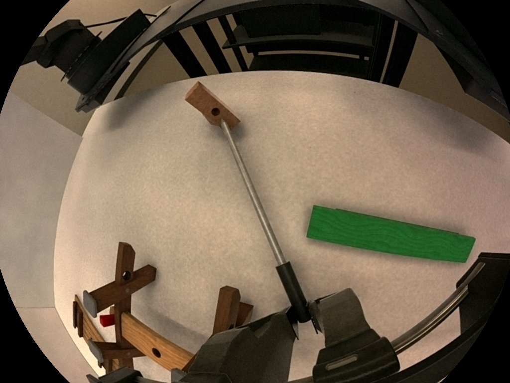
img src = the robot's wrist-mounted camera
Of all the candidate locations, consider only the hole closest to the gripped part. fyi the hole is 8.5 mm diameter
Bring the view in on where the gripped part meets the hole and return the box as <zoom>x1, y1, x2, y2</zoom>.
<zoom>160, 70, 260, 170</zoom>
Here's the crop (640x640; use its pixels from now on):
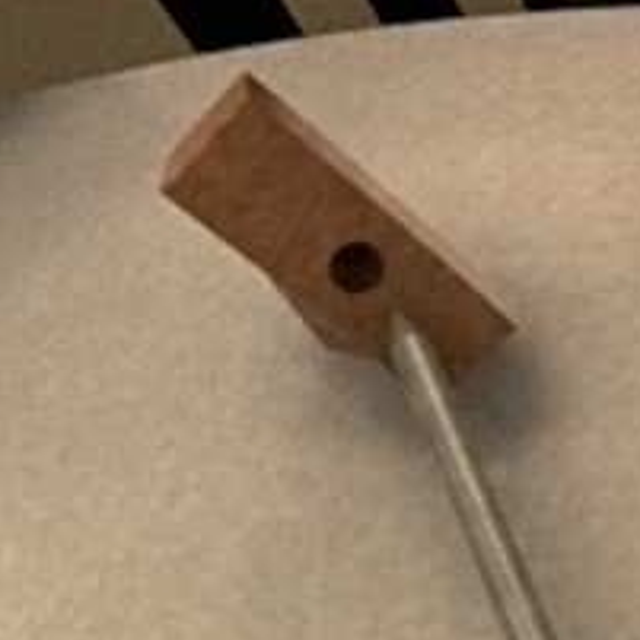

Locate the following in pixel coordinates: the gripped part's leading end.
[398, 317]

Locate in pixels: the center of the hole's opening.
[356, 267]

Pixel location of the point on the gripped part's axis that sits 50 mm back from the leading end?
[504, 574]

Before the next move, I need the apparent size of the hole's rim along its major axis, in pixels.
57 px

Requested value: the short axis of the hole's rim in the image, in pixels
52 px

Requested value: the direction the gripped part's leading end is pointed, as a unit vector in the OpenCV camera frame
[-0.37, -0.87, 0.34]

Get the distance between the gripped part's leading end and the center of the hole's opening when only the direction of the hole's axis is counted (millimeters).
2.3 mm

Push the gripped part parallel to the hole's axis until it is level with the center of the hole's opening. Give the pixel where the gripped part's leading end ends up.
[396, 312]

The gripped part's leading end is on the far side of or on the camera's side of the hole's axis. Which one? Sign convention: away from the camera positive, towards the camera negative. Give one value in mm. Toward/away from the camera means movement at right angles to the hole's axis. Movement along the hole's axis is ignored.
+9.3

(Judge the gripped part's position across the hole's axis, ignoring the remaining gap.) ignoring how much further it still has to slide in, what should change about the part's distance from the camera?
make it closer

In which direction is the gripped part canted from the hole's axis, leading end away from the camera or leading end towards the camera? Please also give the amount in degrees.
towards, 24°

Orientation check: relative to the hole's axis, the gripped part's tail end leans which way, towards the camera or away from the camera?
away
